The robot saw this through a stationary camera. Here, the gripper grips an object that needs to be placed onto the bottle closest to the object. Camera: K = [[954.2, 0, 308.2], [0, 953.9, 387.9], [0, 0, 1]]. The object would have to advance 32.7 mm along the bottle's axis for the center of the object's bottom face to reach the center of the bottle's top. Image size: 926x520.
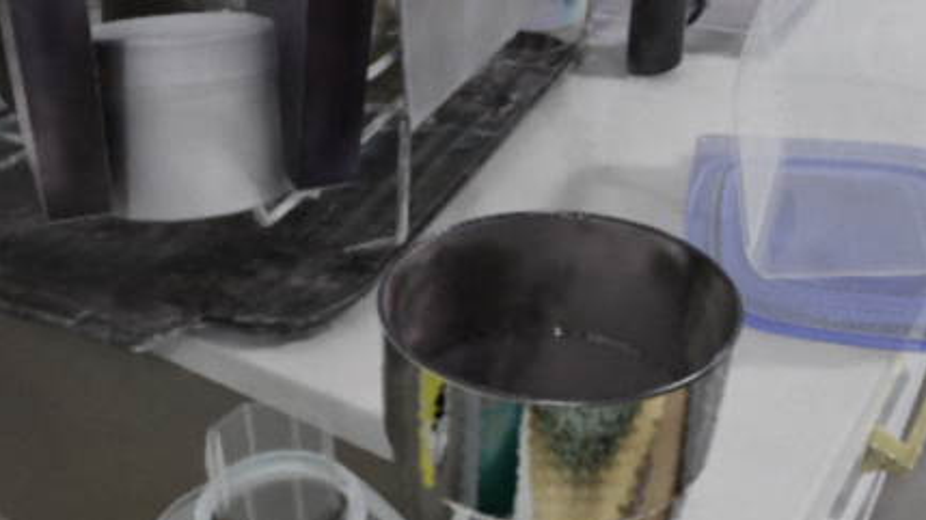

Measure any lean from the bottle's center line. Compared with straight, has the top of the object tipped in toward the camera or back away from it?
It has tipped 10 degrees back away from the camera.

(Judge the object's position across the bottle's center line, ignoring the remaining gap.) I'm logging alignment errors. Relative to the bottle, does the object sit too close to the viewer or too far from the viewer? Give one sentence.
It sits too far from the viewer.

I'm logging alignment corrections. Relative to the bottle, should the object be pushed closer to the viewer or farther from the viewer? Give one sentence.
It should be pushed closer to the viewer.

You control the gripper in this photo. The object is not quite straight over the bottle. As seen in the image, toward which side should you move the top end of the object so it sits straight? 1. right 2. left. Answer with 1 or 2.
2
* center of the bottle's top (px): [269, 438]
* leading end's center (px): [193, 192]
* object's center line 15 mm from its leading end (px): [177, 61]
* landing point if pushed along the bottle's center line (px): [229, 406]
